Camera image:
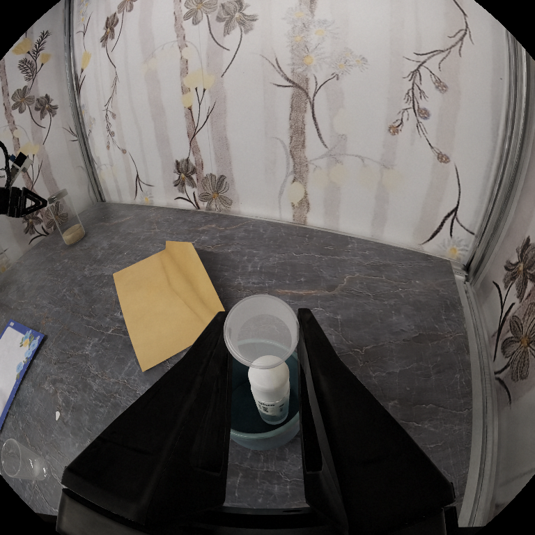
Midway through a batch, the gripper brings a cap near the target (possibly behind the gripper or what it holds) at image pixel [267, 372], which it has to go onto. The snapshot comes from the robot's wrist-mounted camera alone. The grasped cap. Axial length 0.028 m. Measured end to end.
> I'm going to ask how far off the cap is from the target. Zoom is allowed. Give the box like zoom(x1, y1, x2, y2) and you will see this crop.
zoom(180, 240, 340, 400)
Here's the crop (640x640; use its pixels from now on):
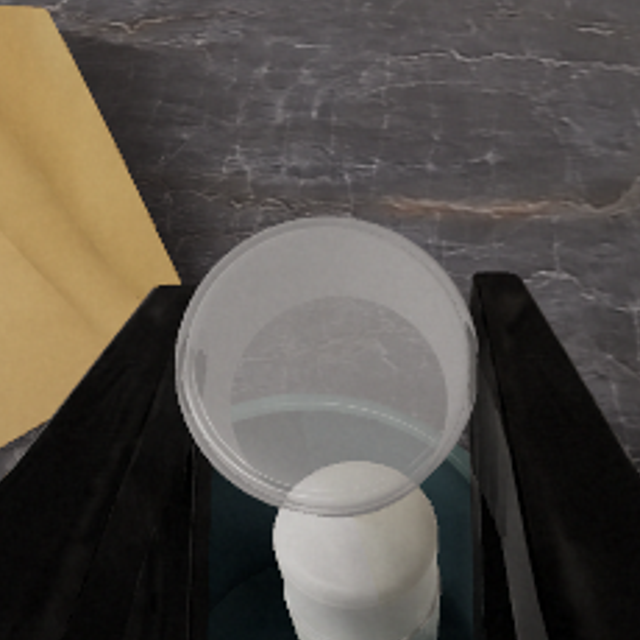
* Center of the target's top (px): (352, 528)
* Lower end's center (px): (338, 402)
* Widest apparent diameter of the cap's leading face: 232 px
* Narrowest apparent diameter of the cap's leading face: 226 px
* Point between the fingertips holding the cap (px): (335, 341)
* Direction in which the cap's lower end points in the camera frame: [0.03, 0.43, 0.90]
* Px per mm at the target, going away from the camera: 6.4
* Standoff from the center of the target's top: 31.9 mm
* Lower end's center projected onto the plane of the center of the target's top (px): (353, 525)
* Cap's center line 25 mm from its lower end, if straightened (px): (320, 249)
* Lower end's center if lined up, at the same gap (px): (336, 405)
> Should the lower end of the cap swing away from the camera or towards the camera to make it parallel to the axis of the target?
Towards
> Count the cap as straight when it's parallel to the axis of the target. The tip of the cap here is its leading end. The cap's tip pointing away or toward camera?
away
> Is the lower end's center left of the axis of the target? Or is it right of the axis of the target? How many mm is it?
Right, 0.3 mm
